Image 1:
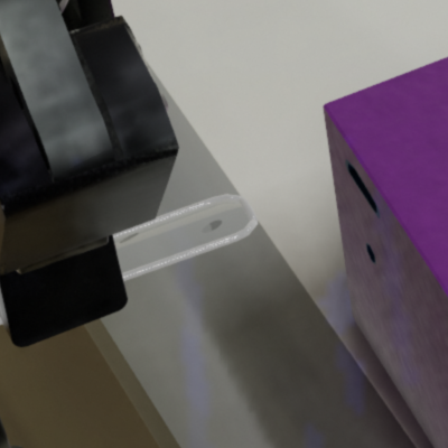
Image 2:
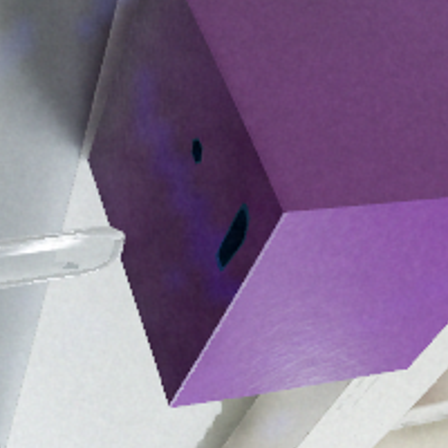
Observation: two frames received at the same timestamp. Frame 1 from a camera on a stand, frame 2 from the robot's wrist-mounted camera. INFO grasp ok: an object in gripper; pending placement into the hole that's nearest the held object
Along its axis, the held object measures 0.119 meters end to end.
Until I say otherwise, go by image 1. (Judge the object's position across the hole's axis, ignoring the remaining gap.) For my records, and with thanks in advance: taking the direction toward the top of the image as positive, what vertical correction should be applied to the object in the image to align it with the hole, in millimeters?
-3.5 mm

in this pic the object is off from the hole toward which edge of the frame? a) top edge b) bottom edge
a

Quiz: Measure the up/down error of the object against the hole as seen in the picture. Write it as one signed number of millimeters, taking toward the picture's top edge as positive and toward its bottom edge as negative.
+3.5 mm

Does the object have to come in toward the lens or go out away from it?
in

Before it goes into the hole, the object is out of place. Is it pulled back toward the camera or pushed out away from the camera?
Pushed out

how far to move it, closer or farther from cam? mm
closer, 0.9 mm
